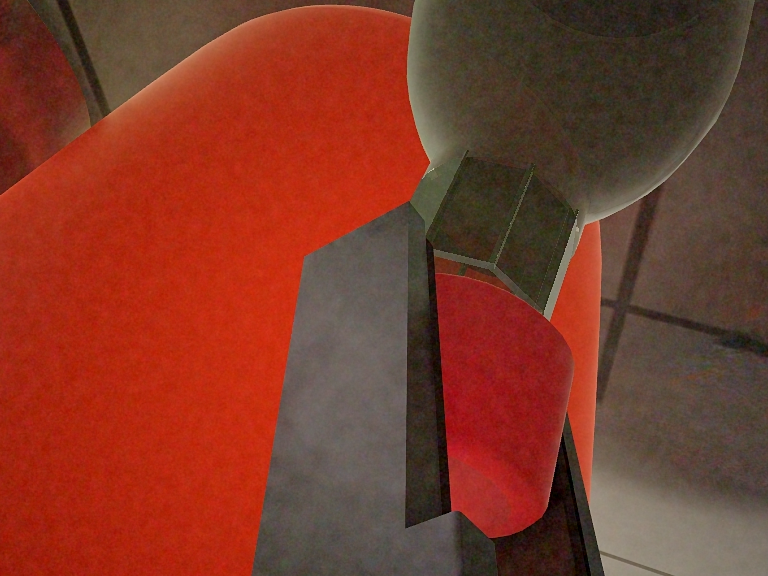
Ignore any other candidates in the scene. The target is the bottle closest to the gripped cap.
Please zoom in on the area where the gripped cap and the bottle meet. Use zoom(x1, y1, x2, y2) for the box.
zoom(270, 120, 690, 540)
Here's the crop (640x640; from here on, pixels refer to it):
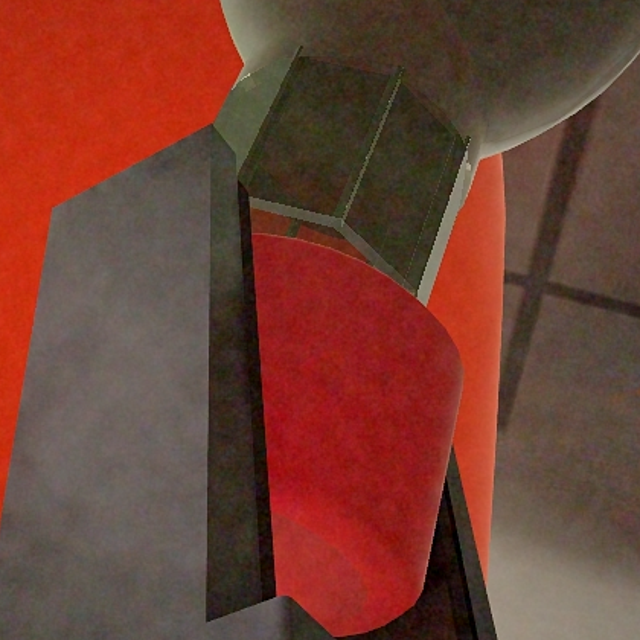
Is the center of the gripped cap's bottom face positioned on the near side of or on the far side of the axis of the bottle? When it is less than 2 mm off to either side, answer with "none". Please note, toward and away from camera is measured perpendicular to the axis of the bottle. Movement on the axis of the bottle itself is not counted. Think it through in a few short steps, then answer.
Leading end at [291, 332], bottle at [285, 291]
Gap along the axis ≈ 4.1 mm
Pushed straight on, it lands at [305, 297]
Its miss has a component of 2.4 px to the near side
Scale that way ≈ 6.27 px/mm
Offset = 2.4 / 6.27 = 0.4 mm
=> none
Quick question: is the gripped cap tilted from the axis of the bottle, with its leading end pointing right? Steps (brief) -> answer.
Leading end at [291, 332]
10 mm back along its center line: [263, 425]
If it were straight, that would be at [255, 421]
The difference has a component of 9.2 px right
At about 11.69 px/mm, that's 9.2 / 11.69 = 0.8 mm
Its tail end leans asin(0.8 / 10) = 5° that way, so its leading end points left
=> No
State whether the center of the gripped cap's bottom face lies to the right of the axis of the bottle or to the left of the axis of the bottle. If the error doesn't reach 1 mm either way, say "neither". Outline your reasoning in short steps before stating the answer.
Leading end at [291, 332], bottle at [285, 291]
Gap along the axis ≈ 4.1 mm
Pushed straight on, it lands at [305, 297]
Its miss has a component of 21.7 px right
Scale that way ≈ 10.86 px/mm
Offset = 21.7 / 10.86 = 2.0 mm
=> Right
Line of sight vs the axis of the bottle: 55°
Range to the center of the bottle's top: 12.0 cm
